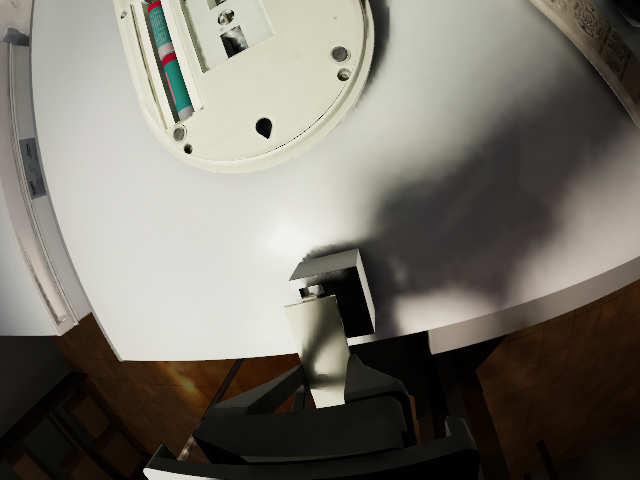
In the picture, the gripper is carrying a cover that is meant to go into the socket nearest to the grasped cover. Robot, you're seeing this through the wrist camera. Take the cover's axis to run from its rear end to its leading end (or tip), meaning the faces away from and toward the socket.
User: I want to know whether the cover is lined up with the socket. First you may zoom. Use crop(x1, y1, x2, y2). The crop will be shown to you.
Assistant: crop(270, 240, 370, 340)
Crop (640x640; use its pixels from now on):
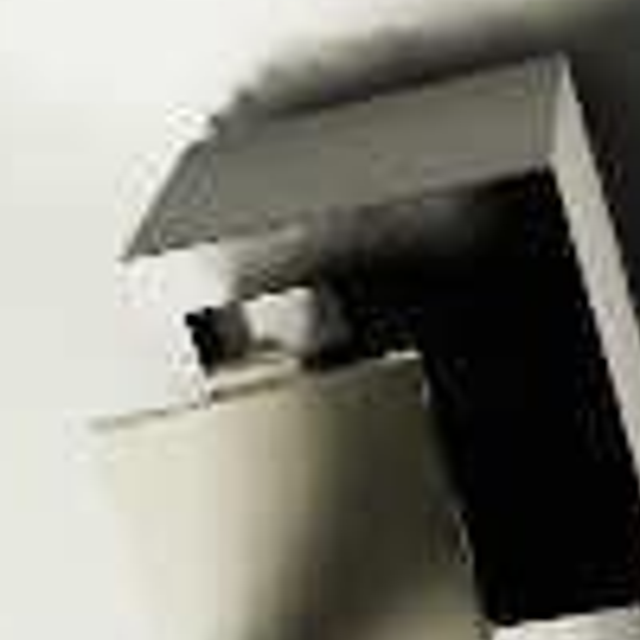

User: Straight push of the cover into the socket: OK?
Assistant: No. Swing the cover's rear end 12.7° farther from the camera, pivoting on its leading end. Move the cover 2 mm farther from the camera. Then push it straight in.
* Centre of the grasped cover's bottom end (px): [270, 367]
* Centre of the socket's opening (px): [270, 343]
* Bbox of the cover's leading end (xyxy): [216, 337, 325, 396]
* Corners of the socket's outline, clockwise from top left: [181, 312], [329, 282], [360, 374], [214, 402]
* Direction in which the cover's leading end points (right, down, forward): [0.10, -0.09, 0.99]
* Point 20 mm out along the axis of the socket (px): [228, 452]
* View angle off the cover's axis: 17.9°
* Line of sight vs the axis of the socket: 29.9°
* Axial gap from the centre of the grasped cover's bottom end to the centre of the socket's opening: 7 mm
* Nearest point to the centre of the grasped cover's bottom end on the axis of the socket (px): [256, 381]
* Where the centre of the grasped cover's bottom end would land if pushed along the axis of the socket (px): [284, 329]
